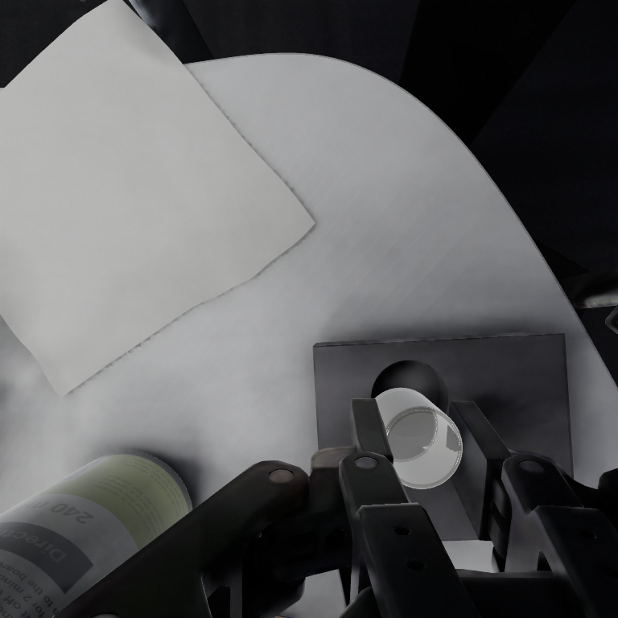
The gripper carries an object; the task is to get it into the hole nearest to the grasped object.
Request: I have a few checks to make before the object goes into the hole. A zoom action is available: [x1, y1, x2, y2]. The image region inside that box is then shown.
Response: [310, 330, 560, 580]
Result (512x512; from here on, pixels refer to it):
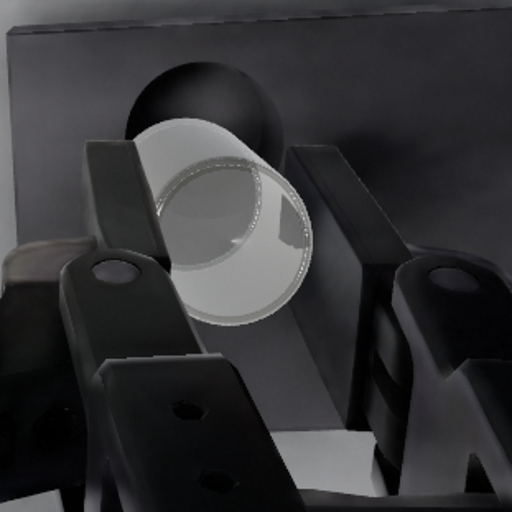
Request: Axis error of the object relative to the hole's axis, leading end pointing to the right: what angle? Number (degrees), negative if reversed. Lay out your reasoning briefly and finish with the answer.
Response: Leading end at (186, 194)
30 mm back along its center line: (222, 235)
If it were straight, that would be at (208, 236)
The difference has a component of 14.2 px to the right
At about 7.61 px/mm, that's 14.2 / 7.61 = 1.9 mm
Its tail end leans asin(1.9 / 30) = 4° that way, so its leading end points to the left
Answer: -4
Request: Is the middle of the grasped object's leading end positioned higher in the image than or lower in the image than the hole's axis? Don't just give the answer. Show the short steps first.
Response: Leading end at (186, 194), hole at (204, 140)
Gap along the axis ≈ 2.1 mm
Pushed straight in, it lands at (184, 192)
Its miss has a component of 51.8 px toward the bottom of the picture
Scale that way ≈ 6.27 px/mm
Offset = 51.8 / 6.27 = 8.3 mm
Answer: lower
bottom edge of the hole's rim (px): (204, 219)
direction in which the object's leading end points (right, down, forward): [0.00, 0.02, 1.00]
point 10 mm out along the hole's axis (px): (211, 149)
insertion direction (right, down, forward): [0.06, 0.02, 1.00]
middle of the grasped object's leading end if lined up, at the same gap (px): (205, 142)
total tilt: 4°
